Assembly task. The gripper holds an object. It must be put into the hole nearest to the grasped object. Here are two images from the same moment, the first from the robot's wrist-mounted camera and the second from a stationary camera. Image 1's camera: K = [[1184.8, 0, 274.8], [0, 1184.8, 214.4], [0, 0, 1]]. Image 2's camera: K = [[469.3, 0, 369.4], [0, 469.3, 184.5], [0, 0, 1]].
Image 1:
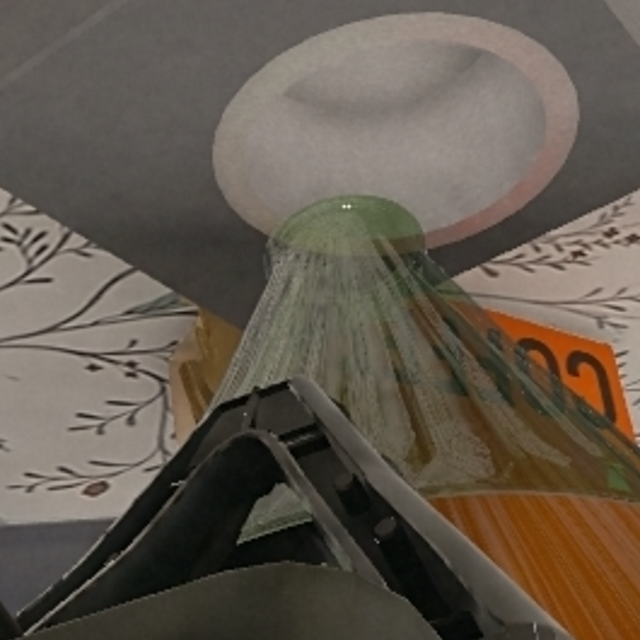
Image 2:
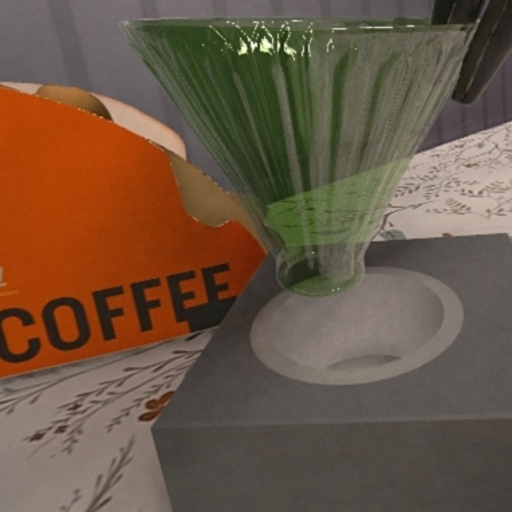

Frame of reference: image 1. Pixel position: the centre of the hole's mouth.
[395, 149]
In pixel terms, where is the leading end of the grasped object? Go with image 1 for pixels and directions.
[344, 250]
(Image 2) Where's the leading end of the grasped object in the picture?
[321, 273]
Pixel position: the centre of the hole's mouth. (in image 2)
[356, 313]
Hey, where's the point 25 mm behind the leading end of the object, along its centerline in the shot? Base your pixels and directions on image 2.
[318, 206]
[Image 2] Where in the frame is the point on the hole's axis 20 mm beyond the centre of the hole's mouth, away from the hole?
[349, 251]
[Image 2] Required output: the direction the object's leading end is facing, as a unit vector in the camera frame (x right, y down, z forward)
[0.00, 0.93, 0.36]
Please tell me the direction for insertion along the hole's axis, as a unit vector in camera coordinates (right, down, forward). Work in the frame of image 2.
[0.10, 0.96, 0.27]
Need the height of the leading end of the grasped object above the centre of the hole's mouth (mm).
3.3
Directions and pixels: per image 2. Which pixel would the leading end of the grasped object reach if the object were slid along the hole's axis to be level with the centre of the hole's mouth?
[322, 282]
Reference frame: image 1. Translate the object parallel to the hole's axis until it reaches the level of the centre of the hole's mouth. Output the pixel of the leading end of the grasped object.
[342, 236]
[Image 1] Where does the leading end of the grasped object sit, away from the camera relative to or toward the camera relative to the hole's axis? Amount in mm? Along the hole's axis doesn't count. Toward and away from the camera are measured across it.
22.3 mm away
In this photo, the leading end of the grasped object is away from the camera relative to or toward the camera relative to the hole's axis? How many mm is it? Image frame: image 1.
22.3 mm away
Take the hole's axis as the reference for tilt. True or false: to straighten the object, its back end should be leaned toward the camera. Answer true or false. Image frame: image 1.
false
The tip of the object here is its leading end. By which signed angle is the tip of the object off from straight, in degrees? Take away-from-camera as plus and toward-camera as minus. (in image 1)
+8°
